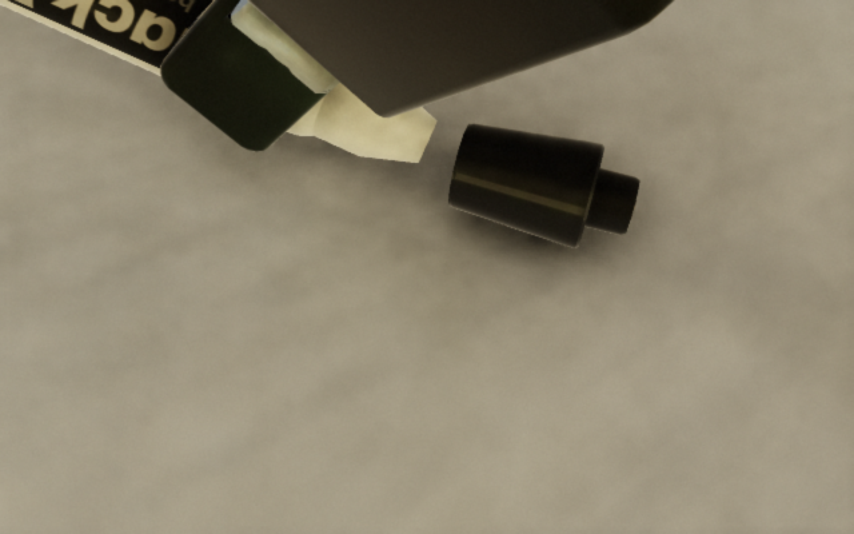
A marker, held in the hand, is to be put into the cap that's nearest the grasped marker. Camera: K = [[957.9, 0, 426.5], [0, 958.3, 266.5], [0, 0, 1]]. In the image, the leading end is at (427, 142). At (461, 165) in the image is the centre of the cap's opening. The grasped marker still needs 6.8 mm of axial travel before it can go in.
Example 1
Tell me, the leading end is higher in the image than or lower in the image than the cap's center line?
higher
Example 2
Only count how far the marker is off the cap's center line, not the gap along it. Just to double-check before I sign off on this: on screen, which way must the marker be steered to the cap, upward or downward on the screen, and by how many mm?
Downward, 2.5 mm
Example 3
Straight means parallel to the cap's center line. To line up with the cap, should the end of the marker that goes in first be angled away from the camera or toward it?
toward
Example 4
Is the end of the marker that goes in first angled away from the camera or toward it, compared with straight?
away
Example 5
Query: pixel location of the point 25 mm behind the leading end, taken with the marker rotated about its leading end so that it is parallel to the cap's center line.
(293, 109)
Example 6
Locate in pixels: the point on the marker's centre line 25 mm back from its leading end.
(296, 82)
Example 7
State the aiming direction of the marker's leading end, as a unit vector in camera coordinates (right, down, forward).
[0.91, 0.41, 0.05]
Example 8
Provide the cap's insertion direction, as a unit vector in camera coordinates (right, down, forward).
[0.96, 0.25, -0.13]
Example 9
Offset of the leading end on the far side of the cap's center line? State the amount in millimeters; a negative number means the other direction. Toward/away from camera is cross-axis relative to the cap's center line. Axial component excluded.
0.4
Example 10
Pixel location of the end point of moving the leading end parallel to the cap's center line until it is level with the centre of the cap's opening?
(465, 151)
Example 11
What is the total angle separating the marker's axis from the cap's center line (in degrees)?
14
